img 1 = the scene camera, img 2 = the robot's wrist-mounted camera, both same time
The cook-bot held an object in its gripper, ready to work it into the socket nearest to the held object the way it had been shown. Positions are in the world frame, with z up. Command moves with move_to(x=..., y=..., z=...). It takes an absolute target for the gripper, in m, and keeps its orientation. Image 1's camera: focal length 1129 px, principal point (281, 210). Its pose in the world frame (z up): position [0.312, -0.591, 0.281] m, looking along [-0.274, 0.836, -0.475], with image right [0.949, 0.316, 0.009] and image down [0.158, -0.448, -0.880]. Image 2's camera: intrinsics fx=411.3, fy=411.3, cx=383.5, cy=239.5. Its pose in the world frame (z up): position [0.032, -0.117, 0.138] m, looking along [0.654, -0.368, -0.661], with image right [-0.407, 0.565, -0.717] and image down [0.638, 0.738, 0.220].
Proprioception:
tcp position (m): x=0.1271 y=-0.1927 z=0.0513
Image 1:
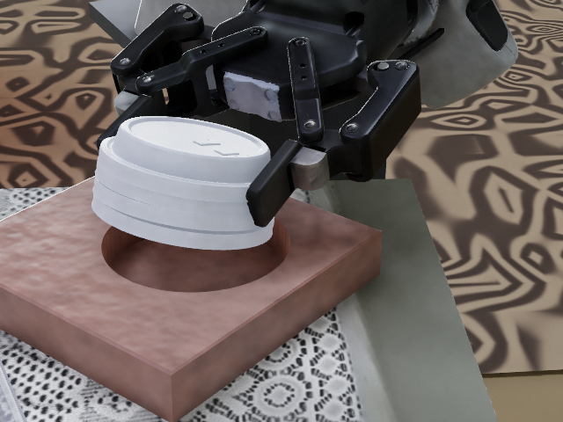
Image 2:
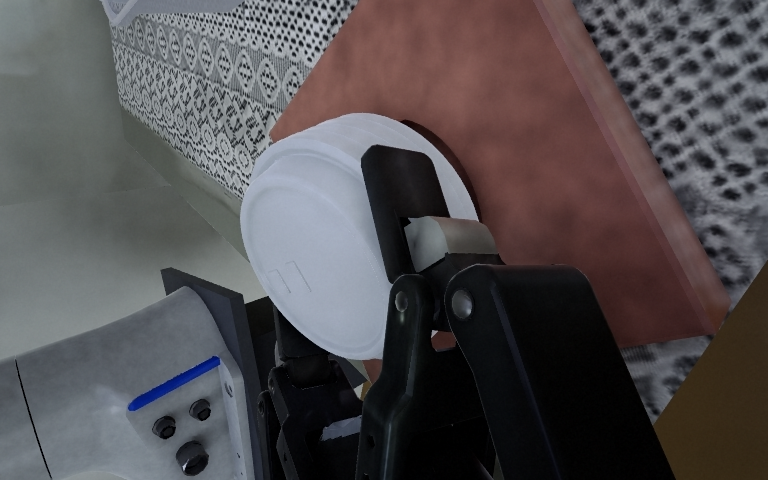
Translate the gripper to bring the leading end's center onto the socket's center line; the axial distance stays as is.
move_to(x=0.1338, y=-0.1936, z=0.0513)
